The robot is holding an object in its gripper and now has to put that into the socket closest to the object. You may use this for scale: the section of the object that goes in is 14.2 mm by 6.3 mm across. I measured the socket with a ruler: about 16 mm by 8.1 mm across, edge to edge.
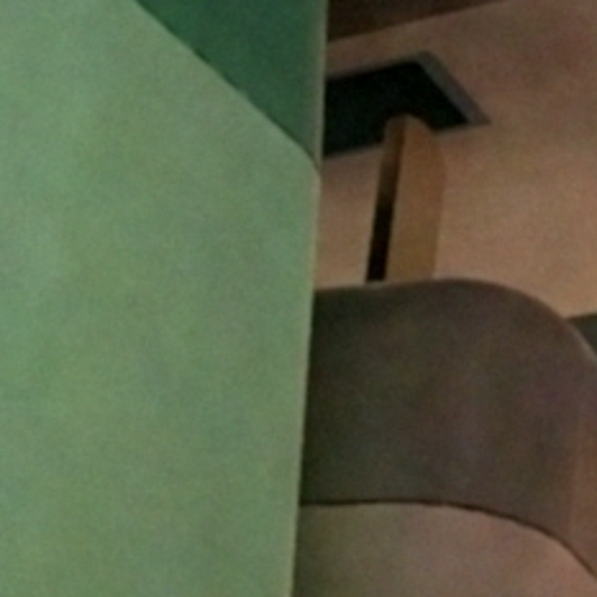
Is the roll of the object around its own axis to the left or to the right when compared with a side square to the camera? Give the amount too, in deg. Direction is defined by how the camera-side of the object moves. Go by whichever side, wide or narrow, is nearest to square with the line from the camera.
left, 30°

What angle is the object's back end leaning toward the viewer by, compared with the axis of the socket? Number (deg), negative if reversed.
0

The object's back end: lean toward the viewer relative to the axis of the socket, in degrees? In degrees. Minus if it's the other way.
0

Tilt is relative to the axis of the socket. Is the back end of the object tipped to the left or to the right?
left

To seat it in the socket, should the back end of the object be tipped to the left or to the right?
right

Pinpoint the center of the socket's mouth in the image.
[324, 119]

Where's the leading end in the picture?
[323, 142]

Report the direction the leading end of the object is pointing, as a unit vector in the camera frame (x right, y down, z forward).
[0.16, -0.86, 0.48]
